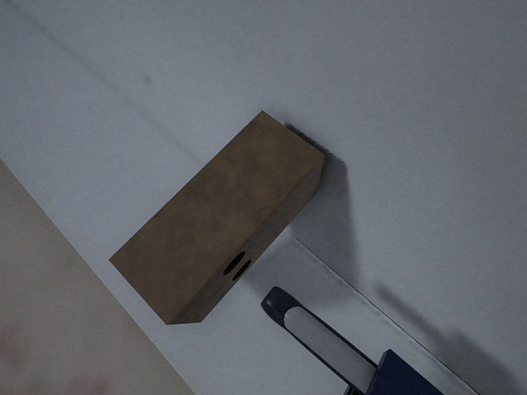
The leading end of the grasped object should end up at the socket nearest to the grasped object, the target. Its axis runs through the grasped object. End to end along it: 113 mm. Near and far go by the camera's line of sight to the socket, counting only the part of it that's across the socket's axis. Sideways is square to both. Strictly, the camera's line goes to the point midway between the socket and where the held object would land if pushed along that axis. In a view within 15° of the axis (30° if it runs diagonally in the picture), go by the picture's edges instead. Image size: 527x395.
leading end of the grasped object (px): (267,294)
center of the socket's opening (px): (234,263)
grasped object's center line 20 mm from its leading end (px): (313,333)
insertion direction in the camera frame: [-0.74, -0.61, 0.30]
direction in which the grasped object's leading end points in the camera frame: [-0.78, -0.58, 0.25]
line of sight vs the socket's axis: 76.7°
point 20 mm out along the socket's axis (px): (275,301)
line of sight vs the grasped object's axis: 86.8°
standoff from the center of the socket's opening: 16 mm
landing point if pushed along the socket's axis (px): (234,263)
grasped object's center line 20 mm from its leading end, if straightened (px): (311,336)
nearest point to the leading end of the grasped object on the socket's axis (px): (267,294)
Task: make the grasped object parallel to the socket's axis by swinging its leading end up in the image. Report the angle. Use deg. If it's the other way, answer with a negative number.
3.3
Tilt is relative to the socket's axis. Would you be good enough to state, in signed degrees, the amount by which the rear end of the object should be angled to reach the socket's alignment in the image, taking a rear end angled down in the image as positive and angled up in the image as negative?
+3.3°
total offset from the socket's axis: 0 mm
